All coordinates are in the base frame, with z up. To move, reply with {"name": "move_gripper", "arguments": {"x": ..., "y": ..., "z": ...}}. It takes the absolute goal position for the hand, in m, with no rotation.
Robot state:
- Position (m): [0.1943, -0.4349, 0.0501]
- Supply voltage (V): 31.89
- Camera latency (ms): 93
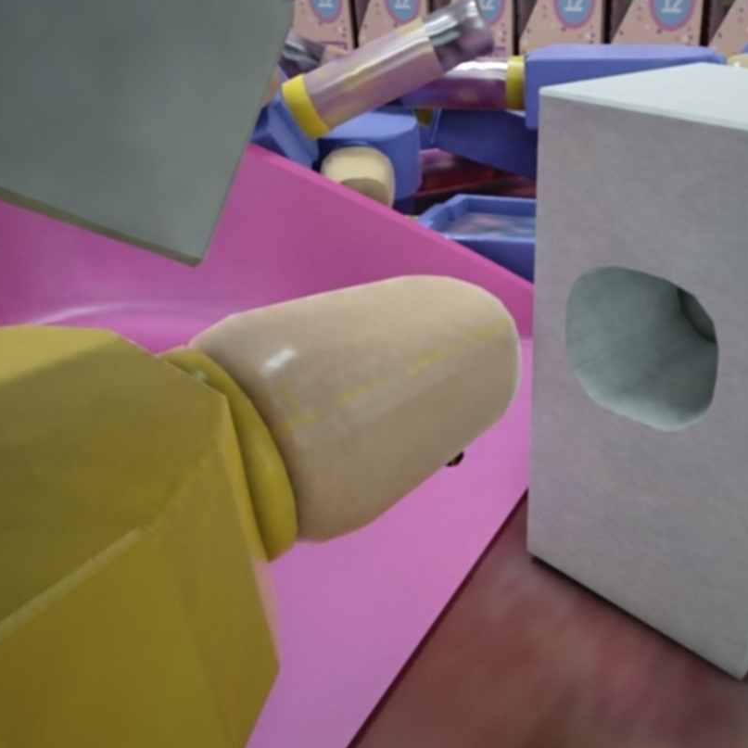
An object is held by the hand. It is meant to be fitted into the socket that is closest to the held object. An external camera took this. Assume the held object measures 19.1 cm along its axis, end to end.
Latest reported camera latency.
93 ms
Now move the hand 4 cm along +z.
{"name": "move_gripper", "arguments": {"x": 0.1943, "y": -0.4349, "z": 0.0901}}
